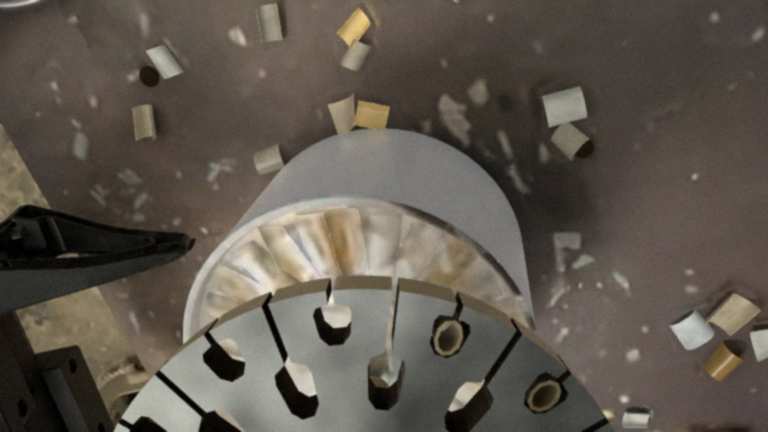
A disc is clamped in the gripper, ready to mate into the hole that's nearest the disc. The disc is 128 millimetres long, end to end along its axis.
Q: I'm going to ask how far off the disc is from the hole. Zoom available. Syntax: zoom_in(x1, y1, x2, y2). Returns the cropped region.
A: zoom_in(280, 252, 460, 432)
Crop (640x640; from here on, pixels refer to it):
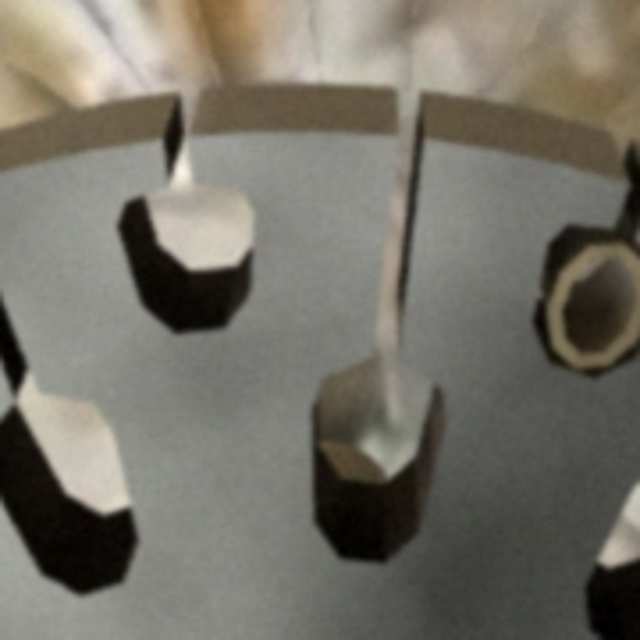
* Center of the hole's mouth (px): (274, 391)
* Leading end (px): (328, 502)
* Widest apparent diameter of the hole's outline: 242 px
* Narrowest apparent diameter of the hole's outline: 198 px
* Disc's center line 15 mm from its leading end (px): (325, 568)
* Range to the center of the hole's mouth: 25.3 cm
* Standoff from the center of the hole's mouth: 10.2 mm
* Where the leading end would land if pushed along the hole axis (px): (342, 441)
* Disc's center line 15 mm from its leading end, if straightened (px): (306, 603)
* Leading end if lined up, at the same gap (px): (257, 451)
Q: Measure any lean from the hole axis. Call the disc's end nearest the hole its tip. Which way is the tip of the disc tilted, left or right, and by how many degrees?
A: Left, 4 degrees
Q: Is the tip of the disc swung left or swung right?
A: It's swung left.
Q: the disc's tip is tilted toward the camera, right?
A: no
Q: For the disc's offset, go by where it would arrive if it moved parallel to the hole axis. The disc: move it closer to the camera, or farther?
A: Closer
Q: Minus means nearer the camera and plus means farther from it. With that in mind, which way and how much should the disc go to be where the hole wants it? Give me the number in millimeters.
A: -4.0 mm
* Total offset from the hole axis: 9.1 mm
